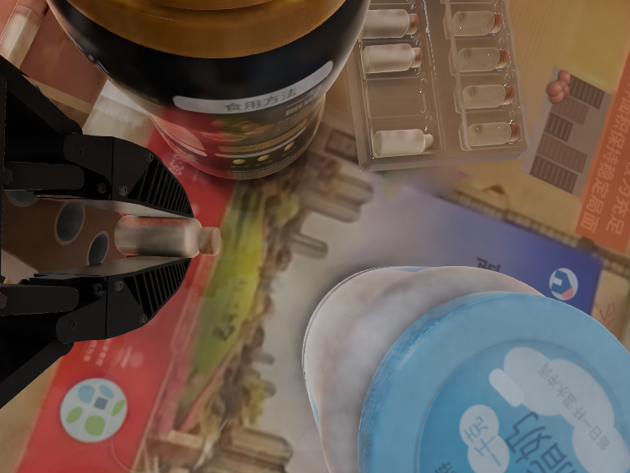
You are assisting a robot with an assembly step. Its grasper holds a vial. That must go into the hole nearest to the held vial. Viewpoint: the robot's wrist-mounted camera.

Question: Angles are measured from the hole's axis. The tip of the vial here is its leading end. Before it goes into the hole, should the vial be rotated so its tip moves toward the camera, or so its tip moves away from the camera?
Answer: It should be rotated so its tip moves toward the camera.
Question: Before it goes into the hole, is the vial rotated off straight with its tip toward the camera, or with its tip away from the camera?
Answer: It's rotated with its tip away from the camera.
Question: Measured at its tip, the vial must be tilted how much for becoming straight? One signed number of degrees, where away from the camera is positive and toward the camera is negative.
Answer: -12°
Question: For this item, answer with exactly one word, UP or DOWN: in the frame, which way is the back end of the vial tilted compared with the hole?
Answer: UP
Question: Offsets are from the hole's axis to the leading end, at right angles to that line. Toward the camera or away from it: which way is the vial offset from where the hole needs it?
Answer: Toward
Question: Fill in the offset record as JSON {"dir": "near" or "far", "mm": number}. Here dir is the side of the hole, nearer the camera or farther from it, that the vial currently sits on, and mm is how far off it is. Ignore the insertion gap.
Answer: {"dir": "near", "mm": 3.9}
